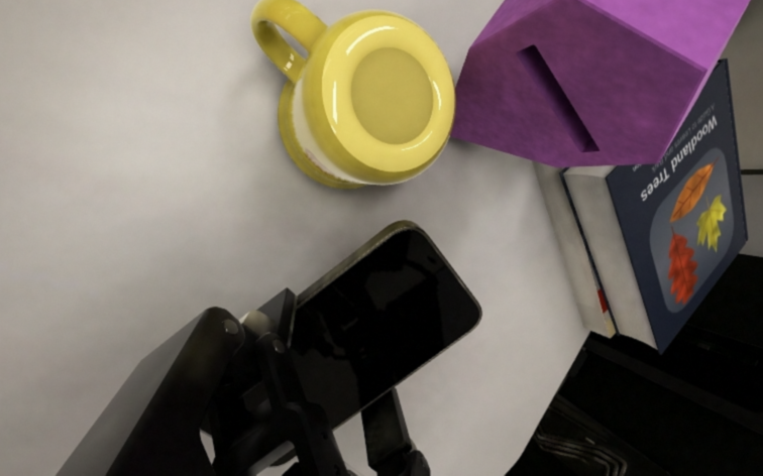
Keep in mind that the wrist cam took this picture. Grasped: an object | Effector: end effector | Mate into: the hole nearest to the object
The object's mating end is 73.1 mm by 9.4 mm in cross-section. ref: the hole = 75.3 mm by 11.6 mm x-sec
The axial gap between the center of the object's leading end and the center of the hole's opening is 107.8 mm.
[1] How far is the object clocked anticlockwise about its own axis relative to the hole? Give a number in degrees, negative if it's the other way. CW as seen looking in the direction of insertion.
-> 2
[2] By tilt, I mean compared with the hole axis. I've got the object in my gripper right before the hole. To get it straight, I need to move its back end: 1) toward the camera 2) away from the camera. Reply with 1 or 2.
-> 1
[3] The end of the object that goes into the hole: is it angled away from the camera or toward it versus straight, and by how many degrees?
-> Toward the camera, 7°
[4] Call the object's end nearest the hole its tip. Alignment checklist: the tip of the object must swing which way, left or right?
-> left
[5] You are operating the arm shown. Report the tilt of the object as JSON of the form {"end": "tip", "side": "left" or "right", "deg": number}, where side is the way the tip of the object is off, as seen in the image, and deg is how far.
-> {"end": "tip", "side": "right", "deg": 19}
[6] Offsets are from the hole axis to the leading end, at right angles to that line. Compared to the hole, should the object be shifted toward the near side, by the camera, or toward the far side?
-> Toward the far side, 4.9 mm.
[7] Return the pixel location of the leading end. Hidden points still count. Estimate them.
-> (452, 267)
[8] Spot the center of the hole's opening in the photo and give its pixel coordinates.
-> (560, 105)
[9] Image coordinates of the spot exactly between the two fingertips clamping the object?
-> (330, 340)
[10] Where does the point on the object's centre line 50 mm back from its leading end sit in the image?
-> (371, 327)
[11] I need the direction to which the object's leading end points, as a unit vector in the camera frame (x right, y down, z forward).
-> [0.79, -0.61, -0.08]
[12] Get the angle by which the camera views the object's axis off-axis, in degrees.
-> 88°
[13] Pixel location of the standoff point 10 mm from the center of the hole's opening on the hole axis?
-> (551, 119)
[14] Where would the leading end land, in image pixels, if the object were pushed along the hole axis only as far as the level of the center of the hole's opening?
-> (563, 98)
